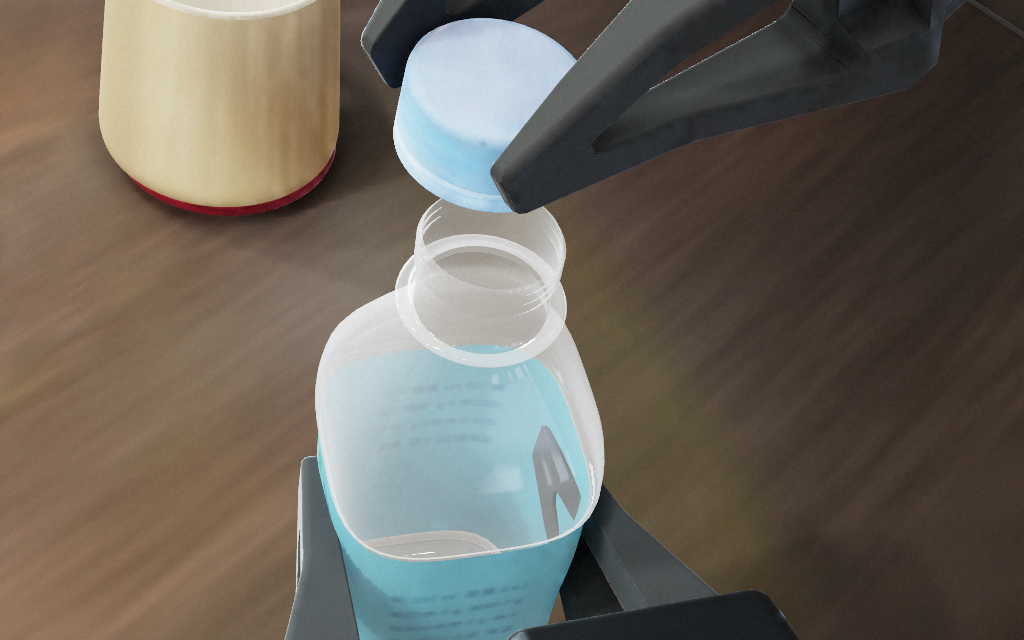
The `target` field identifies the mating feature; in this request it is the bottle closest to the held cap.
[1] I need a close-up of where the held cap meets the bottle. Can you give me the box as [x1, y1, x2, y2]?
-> [250, 0, 630, 380]
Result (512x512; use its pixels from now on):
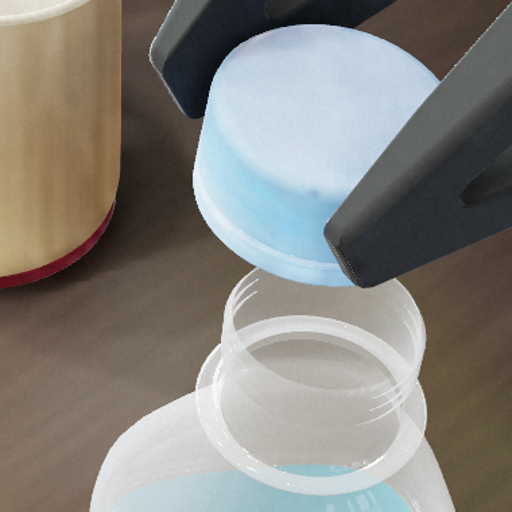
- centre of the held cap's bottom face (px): (314, 197)
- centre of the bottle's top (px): (327, 320)
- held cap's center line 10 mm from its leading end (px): (329, 138)
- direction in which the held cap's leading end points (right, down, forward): [-0.20, 0.61, 0.77]
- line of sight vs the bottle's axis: 45 degrees
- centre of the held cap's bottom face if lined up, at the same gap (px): (349, 208)
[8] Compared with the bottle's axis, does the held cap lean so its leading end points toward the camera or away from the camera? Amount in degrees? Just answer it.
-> 2 degrees away
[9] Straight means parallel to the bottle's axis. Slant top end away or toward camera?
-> away
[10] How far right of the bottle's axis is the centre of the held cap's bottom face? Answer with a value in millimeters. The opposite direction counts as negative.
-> -4.6
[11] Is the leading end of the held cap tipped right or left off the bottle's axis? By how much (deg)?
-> 3 degrees left
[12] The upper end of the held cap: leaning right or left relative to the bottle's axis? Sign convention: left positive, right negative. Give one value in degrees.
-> -3
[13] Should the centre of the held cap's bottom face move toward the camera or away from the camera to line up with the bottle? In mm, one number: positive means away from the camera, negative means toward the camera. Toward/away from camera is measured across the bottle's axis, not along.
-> -0.8
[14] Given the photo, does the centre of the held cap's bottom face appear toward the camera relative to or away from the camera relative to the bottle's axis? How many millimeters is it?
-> 0.8 mm away
